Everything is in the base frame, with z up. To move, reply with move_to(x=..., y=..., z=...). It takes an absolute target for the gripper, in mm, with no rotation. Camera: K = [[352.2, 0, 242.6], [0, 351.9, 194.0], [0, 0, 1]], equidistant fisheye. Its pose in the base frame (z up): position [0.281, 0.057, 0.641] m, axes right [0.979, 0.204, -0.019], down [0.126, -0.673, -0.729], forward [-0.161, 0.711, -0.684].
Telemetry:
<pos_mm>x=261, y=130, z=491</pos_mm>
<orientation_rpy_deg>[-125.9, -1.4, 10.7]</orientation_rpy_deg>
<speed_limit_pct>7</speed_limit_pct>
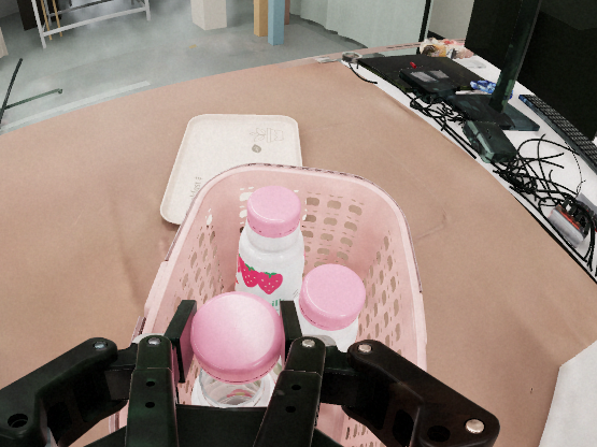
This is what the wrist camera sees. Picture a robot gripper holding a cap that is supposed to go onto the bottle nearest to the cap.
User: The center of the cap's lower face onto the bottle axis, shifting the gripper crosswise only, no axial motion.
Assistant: move_to(x=259, y=122, z=491)
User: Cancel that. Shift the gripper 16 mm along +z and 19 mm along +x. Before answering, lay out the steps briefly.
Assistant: Now at x=261, y=130, z=491
Move by x=19, y=0, z=16
x: 261 + 19 = 280
y: 130 + 0 = 130
z: 491 + 16 = 507
So: move_to(x=280, y=130, z=507)
